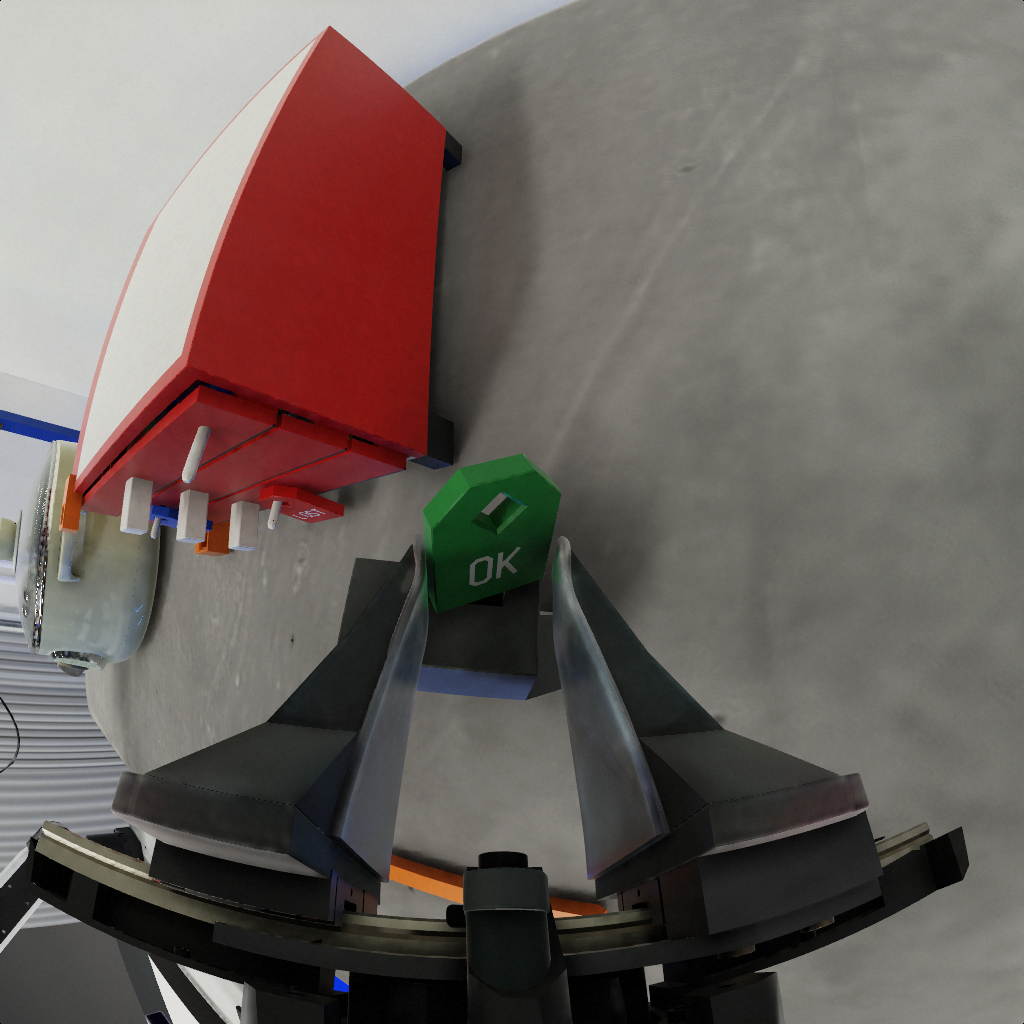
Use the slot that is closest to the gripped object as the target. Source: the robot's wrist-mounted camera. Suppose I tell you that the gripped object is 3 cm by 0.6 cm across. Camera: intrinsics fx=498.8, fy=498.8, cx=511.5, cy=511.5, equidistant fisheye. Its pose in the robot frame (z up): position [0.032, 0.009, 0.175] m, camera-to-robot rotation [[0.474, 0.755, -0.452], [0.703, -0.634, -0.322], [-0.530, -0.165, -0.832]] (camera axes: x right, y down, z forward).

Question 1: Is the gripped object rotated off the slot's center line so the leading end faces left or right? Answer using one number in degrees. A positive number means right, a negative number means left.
-1
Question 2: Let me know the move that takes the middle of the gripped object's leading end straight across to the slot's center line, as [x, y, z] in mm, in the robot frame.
[-6.3, -6.6, 5.9]
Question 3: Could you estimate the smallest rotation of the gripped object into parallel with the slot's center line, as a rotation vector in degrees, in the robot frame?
[6, 7, -6]
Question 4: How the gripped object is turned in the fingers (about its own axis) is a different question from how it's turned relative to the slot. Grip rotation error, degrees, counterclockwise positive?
+24°
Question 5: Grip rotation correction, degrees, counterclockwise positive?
-24°
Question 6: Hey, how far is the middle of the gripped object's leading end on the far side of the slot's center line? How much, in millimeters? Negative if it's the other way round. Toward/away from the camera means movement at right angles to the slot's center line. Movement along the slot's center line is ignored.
-1.8
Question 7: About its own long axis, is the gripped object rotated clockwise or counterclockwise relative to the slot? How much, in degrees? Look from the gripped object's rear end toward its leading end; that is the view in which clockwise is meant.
counterclockwise, 28°
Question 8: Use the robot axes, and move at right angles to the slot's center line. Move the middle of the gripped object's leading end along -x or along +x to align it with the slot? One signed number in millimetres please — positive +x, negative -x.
-6.3
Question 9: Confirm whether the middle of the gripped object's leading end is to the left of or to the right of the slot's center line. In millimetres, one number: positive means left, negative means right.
-10.7
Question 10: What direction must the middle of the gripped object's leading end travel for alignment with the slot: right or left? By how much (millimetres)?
left, 10.7 mm
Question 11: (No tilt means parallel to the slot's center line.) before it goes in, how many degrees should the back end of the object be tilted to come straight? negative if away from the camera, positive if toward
+11°
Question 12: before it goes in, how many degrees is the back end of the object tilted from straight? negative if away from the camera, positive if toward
-11°
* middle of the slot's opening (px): (446, 589)
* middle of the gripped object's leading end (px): (487, 587)
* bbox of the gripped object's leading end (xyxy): [428, 562, 544, 614]
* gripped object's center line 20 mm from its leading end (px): (491, 535)
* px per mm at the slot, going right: 3.7
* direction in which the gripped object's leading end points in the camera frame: [-0.08, 0.70, 0.71]
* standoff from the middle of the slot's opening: 5.3 mm
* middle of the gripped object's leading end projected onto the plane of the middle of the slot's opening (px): (486, 595)
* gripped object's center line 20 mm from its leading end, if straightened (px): (490, 549)
